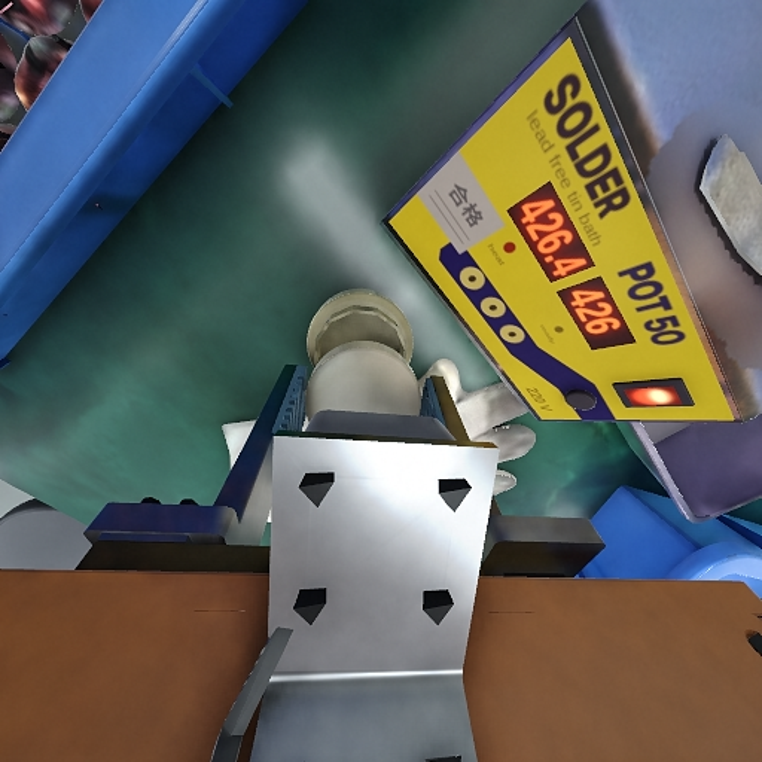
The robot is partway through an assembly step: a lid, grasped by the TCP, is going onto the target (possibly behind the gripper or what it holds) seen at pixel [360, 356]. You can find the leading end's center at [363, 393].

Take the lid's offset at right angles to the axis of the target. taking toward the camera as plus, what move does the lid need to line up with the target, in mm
+16.0 mm

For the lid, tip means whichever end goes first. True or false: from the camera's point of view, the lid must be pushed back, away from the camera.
False

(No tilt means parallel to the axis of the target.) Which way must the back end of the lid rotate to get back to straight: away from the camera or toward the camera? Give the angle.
Away from the camera, 6°

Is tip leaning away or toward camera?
away

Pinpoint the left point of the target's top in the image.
[313, 356]

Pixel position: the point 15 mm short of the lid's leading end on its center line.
[363, 405]

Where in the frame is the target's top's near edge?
[360, 309]

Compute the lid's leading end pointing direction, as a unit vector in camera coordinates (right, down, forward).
[-0.07, -0.31, 0.95]

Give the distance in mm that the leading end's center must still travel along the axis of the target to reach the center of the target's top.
8.7 mm

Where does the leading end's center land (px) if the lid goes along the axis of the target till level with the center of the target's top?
[363, 385]

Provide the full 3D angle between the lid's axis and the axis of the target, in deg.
6°
